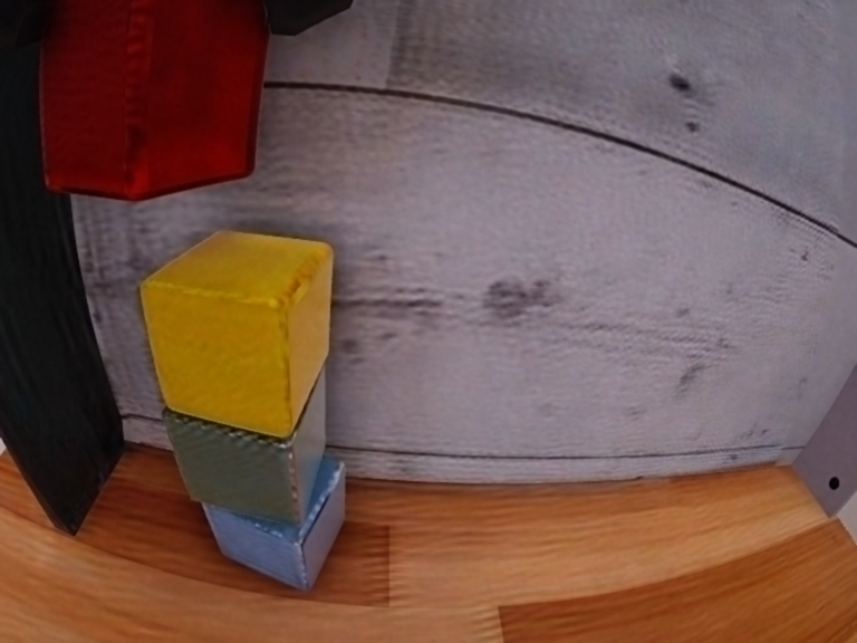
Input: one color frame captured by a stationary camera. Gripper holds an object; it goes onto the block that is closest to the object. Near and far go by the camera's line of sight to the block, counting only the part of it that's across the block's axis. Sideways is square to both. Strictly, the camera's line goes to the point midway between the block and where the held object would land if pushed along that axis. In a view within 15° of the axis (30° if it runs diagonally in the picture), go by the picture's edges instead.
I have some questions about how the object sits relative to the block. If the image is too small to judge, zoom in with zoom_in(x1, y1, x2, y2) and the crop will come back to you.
zoom_in(10, 0, 500, 490)
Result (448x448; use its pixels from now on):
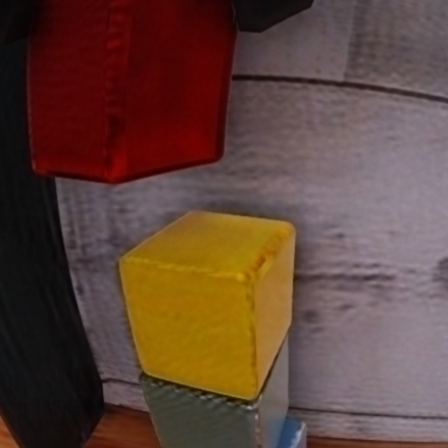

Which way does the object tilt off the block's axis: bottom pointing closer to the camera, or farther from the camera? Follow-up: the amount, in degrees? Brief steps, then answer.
Bottom at [133, 150]
20 mm back along its center line: [136, 51]
If it were straight, that would be at [136, 52]
The difference has a component of 1.5 px closer to the camera
At about 0.65 px/mm, that's 1.5 / 0.65 = 2.3 mm
Its back end leans asin(2.3 / 20) = 7° that way, so its bottom points farther from the camera
Answer: 7 deg farther

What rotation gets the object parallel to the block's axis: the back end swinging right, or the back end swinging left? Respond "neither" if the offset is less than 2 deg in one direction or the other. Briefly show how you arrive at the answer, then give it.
Bottom at [133, 150]
20 mm back along its center line: [136, 51]
If it were straight, that would be at [136, 52]
The difference has a component of 0.9 px right
At about 4.99 px/mm, that's 0.9 / 4.99 = 0.2 mm
Its back end leans asin(0.2 / 20) = 1° that way, so its bottom points left
Answer: neither
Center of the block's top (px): [213, 235]
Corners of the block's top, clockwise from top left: [117, 255], [188, 209], [295, 221], [252, 276]
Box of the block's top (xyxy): [117, 209, 295, 276]
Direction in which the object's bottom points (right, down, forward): [-0.21, 0.81, 0.55]
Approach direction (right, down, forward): [-0.15, 0.87, 0.48]
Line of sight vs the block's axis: 69 deg
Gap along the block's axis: 17.3 mm
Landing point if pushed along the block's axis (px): [138, 231]
